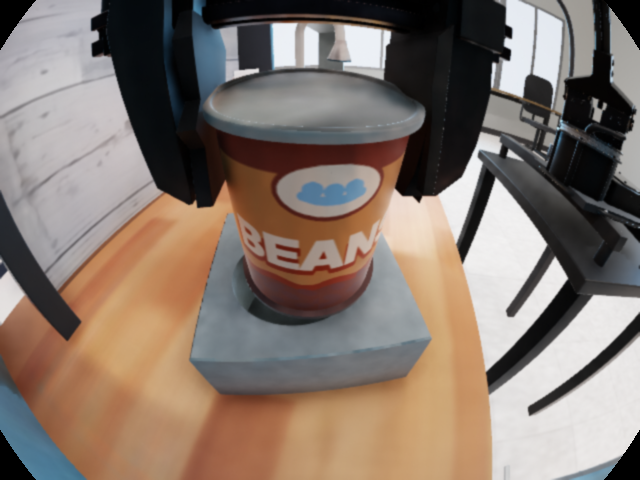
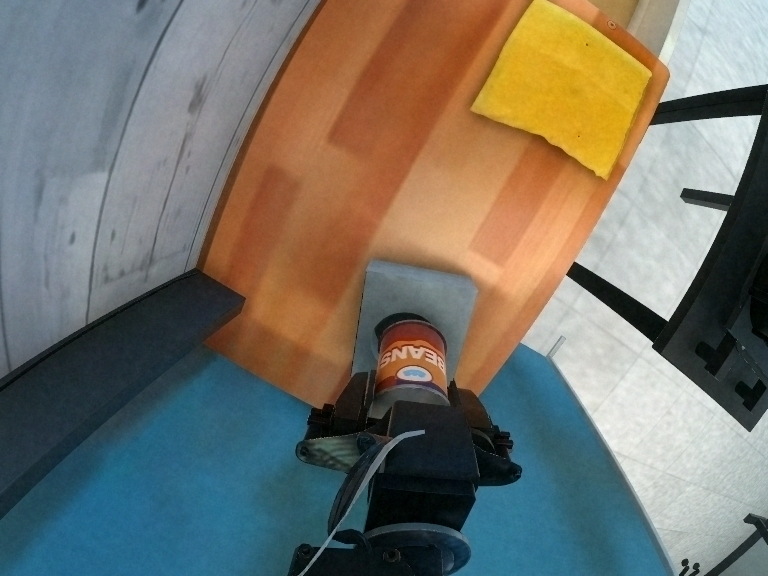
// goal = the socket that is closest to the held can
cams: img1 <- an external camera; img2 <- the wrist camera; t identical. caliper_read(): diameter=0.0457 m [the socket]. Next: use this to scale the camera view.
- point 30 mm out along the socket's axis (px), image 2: (403, 367)

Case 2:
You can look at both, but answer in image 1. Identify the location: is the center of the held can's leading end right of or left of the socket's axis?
right

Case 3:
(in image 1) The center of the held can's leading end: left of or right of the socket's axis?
right
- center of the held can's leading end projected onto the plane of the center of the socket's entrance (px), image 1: (308, 269)
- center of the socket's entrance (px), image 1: (294, 272)
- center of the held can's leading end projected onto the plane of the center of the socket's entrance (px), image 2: (412, 344)

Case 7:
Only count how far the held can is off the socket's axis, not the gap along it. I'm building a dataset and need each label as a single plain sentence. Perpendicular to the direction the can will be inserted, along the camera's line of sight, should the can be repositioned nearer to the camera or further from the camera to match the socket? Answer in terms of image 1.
It should be repositioned nearer to the camera.

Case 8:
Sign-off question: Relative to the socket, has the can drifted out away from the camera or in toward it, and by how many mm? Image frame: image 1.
Out away from the camera, 0.9 mm
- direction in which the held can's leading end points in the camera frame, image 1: [-0.05, 0.66, 0.75]
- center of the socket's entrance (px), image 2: (404, 344)
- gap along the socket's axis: 4.9 mm
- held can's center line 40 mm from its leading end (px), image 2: (410, 392)
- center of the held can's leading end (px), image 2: (412, 347)
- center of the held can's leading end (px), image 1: (308, 259)
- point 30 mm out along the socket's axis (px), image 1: (289, 197)

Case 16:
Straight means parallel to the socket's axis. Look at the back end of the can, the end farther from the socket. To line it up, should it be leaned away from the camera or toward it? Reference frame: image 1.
Away

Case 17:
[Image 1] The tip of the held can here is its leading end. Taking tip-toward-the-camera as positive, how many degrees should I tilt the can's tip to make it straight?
12 degrees
